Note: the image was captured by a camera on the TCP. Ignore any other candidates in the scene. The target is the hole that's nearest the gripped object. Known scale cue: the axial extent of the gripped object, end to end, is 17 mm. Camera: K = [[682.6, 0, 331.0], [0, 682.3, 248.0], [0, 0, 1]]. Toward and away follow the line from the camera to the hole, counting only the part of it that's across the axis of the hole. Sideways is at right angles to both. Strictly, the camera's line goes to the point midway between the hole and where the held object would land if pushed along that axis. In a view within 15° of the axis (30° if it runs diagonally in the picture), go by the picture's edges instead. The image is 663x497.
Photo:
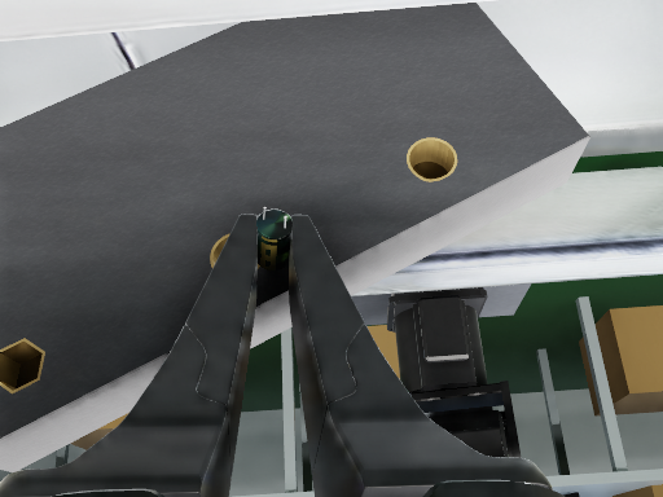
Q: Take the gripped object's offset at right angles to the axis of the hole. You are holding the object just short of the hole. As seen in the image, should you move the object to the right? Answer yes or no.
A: No
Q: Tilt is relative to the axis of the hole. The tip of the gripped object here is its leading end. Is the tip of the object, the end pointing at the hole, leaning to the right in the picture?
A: No
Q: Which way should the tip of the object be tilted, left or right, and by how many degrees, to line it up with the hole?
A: Right, 11 degrees
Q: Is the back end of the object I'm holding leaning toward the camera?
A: No.
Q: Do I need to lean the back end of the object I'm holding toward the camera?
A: Yes.
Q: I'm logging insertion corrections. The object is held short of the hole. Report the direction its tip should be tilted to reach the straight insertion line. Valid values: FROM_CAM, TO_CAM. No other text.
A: FROM_CAM
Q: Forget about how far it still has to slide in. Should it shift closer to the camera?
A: No
